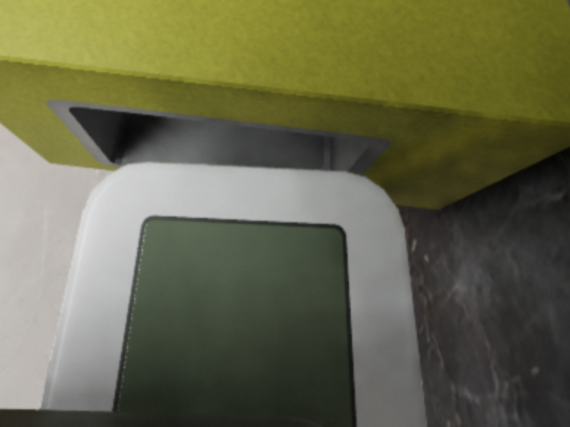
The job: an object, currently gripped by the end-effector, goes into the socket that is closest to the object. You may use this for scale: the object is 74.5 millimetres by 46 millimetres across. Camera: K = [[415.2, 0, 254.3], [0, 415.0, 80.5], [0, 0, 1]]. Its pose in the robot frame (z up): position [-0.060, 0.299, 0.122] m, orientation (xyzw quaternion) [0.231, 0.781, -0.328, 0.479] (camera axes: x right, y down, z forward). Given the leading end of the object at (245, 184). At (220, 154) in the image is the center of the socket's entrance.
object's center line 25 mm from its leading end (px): (240, 280)
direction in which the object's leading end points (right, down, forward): [0.04, -0.89, 0.45]
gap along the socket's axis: 7.3 mm
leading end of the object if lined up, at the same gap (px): (216, 179)
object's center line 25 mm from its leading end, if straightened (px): (234, 280)
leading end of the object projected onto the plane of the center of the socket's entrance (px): (248, 160)
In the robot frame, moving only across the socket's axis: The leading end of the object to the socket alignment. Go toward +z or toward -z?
+z
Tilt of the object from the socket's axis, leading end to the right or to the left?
left
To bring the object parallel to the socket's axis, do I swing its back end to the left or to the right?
left
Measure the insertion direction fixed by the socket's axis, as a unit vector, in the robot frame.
[-0.34, -0.94, 0.00]
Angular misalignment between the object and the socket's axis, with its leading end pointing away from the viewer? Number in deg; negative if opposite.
-2
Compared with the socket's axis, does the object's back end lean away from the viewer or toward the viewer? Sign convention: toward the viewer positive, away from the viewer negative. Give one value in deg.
-2
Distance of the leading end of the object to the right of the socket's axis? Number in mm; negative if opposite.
8.4
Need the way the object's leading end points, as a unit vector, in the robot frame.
[-0.35, -0.93, 0.08]
